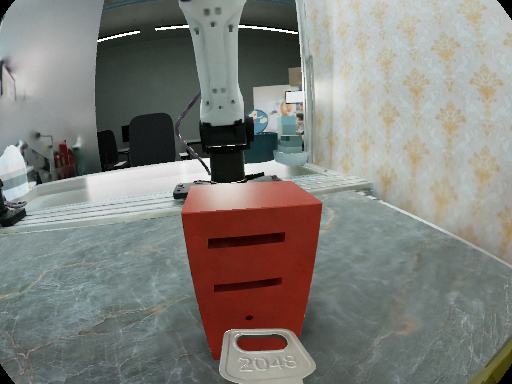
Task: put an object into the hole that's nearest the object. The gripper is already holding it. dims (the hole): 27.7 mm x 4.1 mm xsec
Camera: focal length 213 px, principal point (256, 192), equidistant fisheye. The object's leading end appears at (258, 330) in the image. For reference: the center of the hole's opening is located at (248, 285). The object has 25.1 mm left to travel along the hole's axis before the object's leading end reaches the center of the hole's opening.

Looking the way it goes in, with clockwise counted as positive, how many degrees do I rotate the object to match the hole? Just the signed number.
-12.1
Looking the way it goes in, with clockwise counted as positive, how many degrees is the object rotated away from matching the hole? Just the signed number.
+12.1
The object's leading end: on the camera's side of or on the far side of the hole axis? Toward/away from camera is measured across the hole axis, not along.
Camera's side
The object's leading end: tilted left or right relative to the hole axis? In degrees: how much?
0.5° right
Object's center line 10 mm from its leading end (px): (265, 356)
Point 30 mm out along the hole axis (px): (265, 347)
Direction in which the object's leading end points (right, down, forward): [-0.17, -0.21, 0.96]
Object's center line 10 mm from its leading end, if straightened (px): (266, 357)
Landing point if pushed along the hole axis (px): (245, 279)
